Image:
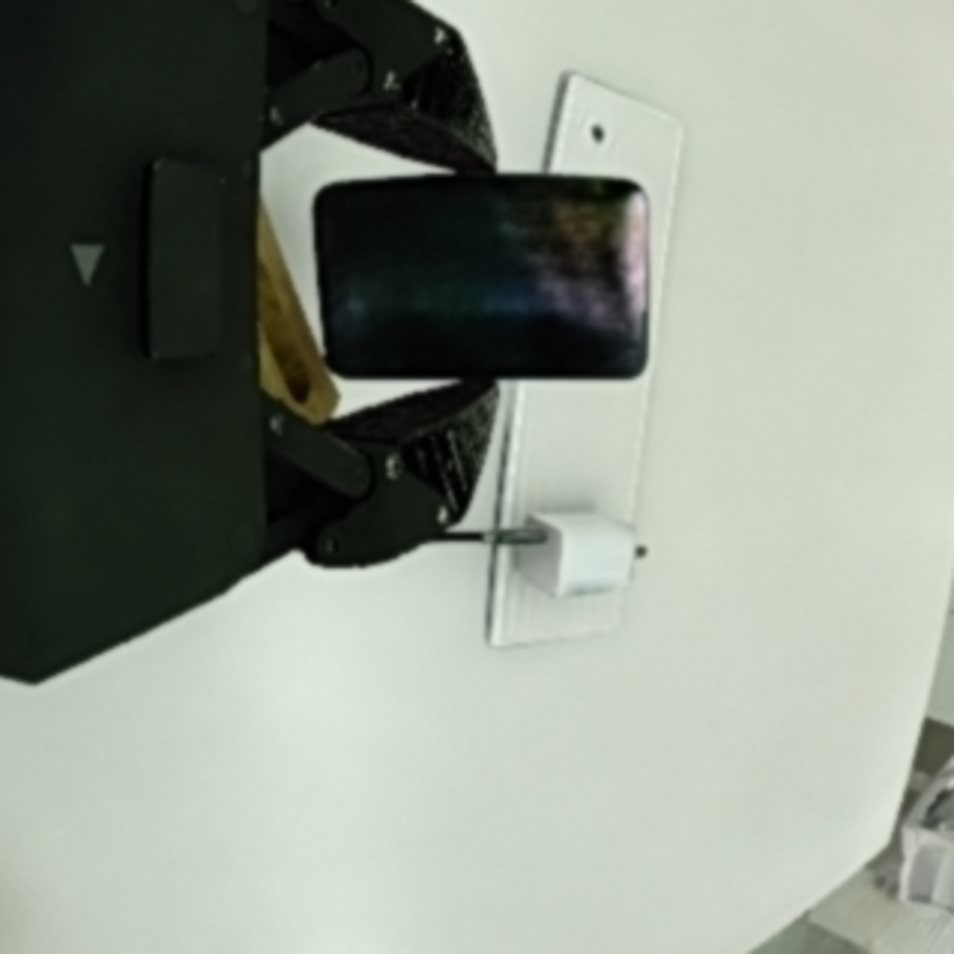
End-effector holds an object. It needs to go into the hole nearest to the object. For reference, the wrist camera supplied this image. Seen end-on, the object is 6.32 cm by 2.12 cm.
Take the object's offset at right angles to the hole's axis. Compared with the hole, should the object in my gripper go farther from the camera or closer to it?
It should go closer to the camera.
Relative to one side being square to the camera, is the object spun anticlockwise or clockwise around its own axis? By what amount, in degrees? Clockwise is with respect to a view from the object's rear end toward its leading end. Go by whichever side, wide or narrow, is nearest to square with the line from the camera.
10° anticlockwise
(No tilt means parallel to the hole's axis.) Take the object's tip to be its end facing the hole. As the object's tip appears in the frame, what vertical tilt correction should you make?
Tip tilted down
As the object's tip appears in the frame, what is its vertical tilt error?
Tip tilted up
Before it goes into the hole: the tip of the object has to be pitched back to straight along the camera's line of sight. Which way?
Toward the lens
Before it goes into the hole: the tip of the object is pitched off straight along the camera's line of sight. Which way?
Away from the lens
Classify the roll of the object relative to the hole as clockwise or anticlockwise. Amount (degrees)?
1° clockwise
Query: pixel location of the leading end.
(320, 278)
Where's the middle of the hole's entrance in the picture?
(263, 296)
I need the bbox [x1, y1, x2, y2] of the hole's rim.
[218, 188, 309, 404]
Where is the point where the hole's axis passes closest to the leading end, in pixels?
(307, 278)
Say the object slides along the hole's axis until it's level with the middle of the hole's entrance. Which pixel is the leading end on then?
(278, 294)
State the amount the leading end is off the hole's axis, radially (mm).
15.4
